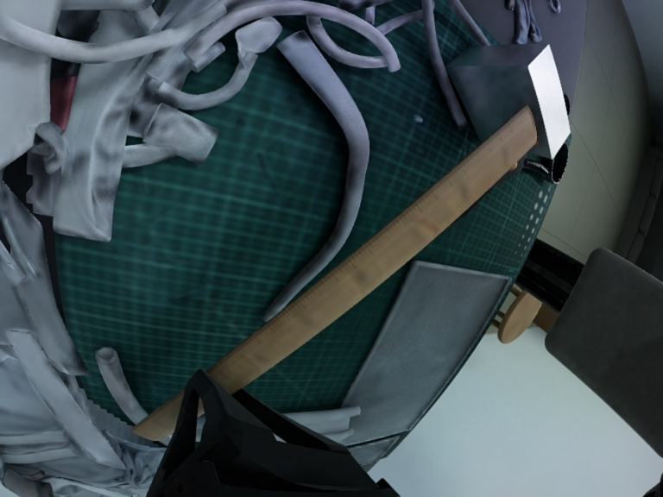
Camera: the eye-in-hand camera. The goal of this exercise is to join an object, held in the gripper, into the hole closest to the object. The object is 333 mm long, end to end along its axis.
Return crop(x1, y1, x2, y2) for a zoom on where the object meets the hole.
crop(430, 70, 610, 250)
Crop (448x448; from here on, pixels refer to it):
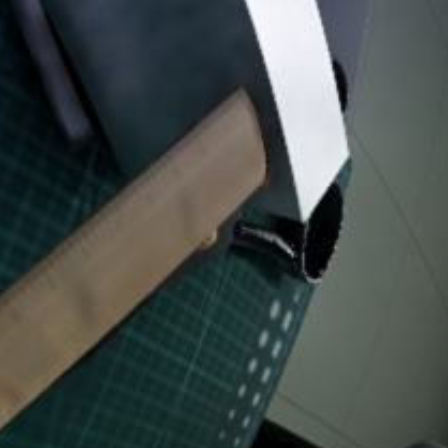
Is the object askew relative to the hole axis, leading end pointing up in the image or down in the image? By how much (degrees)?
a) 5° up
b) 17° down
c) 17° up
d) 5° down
d
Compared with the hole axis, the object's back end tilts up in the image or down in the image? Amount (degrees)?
up, 5°
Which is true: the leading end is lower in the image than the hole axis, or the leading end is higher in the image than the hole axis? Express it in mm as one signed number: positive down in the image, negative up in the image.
-0.8
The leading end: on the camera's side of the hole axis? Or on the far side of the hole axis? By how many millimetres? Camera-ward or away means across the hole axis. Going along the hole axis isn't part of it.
camera's side, 11.4 mm
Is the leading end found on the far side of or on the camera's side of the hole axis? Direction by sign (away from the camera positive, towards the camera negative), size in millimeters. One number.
-11.4
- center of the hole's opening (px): (258, 138)
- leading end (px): (256, 135)
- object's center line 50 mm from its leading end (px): (131, 253)
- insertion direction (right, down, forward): [0.71, -0.70, -0.05]
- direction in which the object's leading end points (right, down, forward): [0.77, -0.64, -0.08]
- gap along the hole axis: 10.1 mm
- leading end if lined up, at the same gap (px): (241, 160)
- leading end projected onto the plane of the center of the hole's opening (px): (273, 113)
